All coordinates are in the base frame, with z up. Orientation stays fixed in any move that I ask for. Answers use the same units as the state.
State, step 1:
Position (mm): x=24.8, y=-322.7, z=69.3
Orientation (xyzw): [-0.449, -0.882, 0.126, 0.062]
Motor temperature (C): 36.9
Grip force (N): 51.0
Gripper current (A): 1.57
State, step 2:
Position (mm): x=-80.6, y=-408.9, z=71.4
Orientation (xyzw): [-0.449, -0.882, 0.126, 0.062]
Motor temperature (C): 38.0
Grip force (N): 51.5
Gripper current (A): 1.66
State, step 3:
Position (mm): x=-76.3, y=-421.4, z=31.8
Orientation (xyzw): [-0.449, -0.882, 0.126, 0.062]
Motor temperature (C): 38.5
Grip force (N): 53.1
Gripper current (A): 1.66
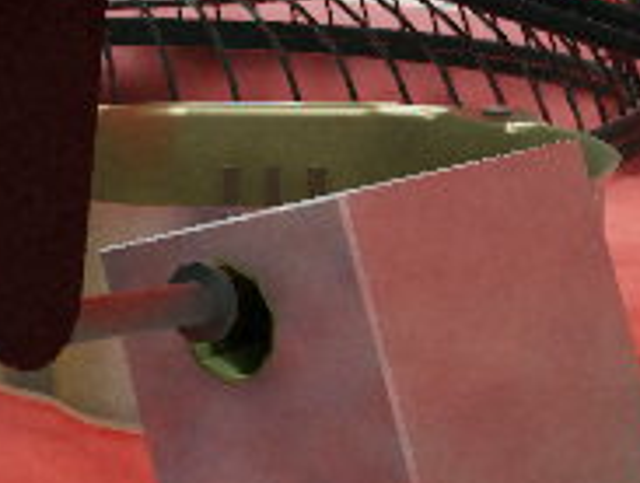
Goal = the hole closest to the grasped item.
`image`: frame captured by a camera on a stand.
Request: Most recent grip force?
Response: 53.1 N

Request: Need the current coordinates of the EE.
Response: x=-76.3, y=-421.4, z=31.8
